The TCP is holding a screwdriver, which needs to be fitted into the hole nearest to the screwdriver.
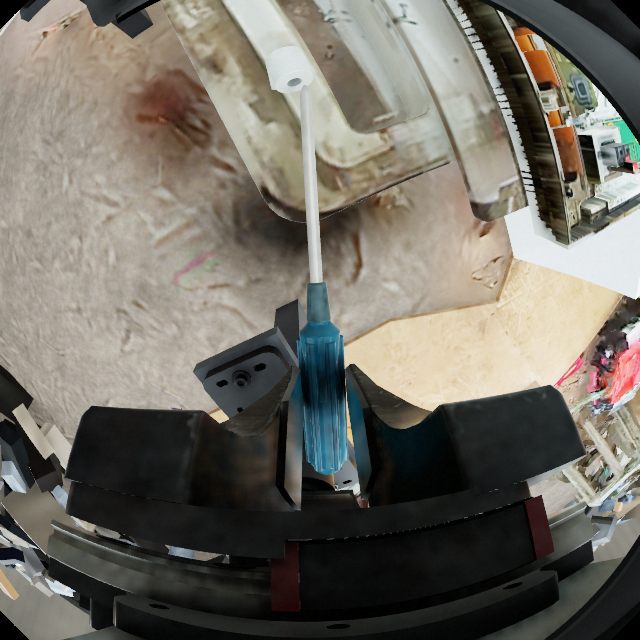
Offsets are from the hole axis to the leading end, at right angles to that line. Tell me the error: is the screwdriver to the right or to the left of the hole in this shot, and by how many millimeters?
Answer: To the right, 4.0 millimeters

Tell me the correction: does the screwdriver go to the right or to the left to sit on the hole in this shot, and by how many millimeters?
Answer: To the left, 4.0 millimeters

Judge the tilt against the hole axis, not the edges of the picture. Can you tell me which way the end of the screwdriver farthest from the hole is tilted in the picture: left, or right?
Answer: Left

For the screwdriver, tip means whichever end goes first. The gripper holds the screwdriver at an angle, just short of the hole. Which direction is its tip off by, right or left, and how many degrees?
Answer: Right, 16 degrees

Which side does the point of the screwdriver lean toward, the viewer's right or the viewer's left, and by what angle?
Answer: The viewer's right, 16°
